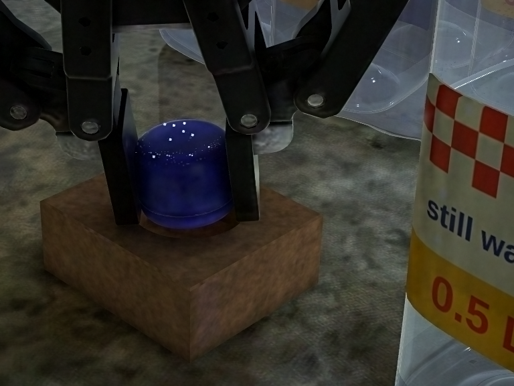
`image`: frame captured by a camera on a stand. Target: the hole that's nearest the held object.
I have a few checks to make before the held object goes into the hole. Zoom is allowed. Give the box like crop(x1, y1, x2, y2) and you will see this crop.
crop(100, 80, 300, 280)
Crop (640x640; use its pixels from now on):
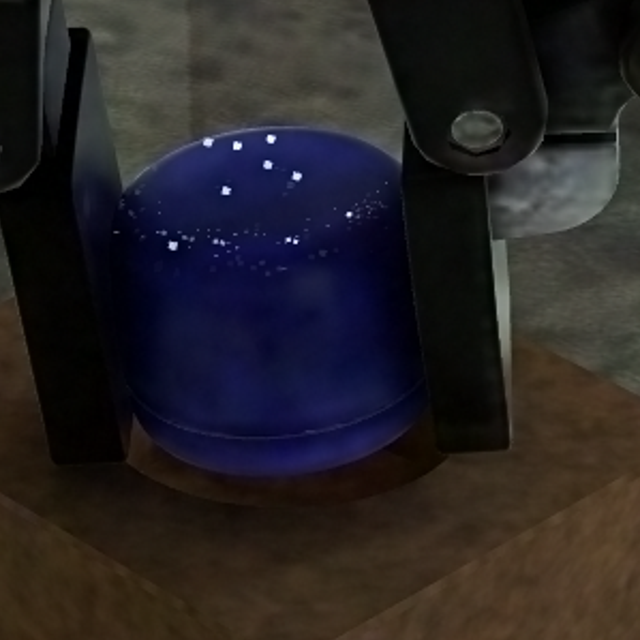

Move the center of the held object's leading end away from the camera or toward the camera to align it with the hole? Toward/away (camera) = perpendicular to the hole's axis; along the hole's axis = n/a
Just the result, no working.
away

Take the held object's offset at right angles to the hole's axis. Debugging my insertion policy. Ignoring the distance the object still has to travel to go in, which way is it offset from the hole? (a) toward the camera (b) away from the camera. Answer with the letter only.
a

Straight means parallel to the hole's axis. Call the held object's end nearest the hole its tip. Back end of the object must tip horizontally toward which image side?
Right

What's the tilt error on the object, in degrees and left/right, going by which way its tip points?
5.5° right
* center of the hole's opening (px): [283, 405]
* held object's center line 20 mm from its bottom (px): [267, 216]
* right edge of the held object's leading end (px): [438, 388]
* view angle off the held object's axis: 58.5°
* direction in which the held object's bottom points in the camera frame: [0.06, 0.85, 0.52]
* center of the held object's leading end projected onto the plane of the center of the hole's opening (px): [286, 442]
